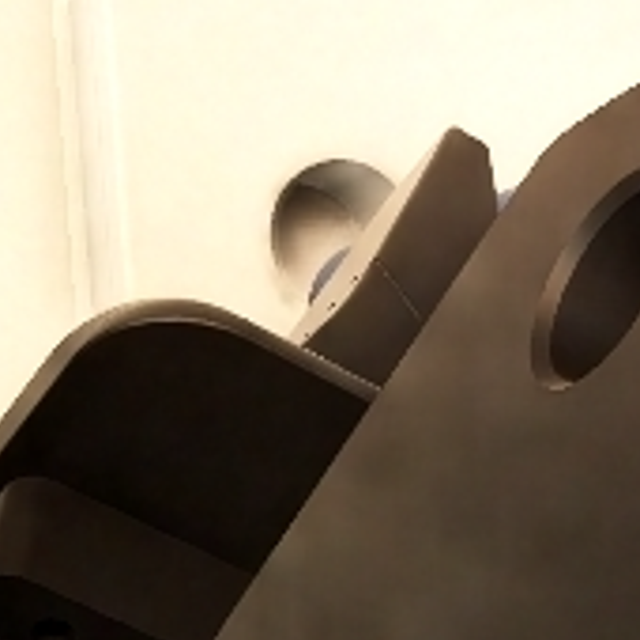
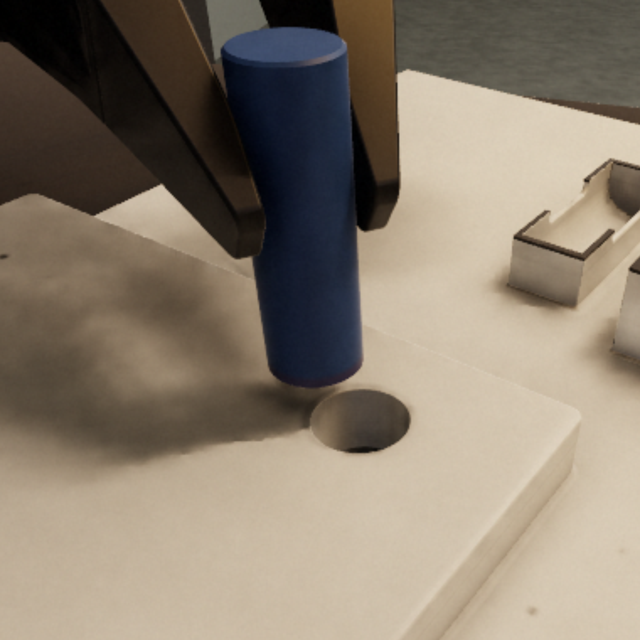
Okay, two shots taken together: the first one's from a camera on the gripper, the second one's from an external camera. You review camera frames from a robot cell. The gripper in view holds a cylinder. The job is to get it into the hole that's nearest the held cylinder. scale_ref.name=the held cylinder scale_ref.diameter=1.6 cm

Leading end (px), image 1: (378, 318)
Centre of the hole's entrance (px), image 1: (345, 238)
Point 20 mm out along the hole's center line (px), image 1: (425, 205)
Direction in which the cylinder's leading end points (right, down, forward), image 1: [-0.44, 0.15, 0.88]
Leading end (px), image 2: (316, 361)
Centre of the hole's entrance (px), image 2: (360, 419)
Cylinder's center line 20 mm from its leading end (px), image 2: (305, 252)
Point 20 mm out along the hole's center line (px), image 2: (355, 318)
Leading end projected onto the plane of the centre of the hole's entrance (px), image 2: (319, 397)
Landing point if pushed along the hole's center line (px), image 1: (348, 327)
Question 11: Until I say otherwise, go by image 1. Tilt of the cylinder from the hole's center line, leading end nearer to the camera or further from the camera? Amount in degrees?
Further, 0.4°
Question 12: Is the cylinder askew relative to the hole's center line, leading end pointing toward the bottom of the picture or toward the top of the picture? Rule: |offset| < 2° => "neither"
neither
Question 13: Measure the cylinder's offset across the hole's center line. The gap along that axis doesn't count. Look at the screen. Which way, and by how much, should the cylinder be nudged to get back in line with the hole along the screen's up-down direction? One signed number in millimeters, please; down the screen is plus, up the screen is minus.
-8.9 mm
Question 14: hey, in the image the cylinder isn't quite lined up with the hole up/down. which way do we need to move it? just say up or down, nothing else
up
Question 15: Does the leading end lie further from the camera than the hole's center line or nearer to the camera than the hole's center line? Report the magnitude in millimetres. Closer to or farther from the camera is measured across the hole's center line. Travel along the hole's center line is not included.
Nearer, 3.1 mm
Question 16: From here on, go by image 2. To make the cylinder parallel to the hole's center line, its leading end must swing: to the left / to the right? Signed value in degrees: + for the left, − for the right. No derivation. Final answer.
+0.6
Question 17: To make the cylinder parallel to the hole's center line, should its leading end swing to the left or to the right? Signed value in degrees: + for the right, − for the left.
-0.6
